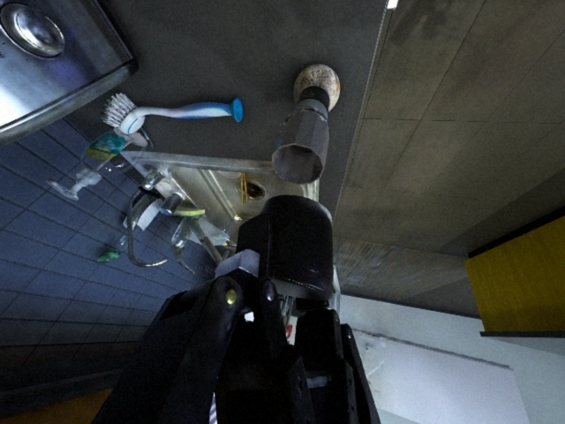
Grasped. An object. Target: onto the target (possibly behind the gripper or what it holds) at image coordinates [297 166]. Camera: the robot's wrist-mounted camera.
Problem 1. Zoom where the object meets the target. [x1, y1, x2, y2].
[160, 70, 410, 320]
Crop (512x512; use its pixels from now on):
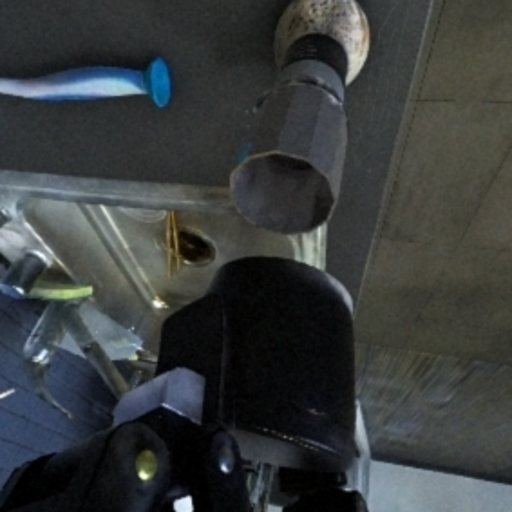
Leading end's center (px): (280, 296)
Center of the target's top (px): (281, 198)
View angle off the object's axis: 60.0°
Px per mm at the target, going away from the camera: 1.7
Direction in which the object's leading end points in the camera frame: [0.22, -0.84, 0.50]
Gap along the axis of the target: 54.7 mm
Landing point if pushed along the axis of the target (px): (303, 191)
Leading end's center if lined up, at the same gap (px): (254, 300)
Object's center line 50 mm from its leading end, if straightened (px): (247, 441)
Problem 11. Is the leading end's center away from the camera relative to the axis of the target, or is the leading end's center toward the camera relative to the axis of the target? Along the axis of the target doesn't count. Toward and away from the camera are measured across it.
Toward
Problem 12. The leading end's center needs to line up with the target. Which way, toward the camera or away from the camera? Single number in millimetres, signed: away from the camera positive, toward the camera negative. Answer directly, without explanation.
6.6
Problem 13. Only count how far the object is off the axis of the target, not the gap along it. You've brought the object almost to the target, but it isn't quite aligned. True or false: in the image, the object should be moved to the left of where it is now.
True
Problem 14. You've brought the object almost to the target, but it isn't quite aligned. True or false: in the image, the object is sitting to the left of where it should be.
False
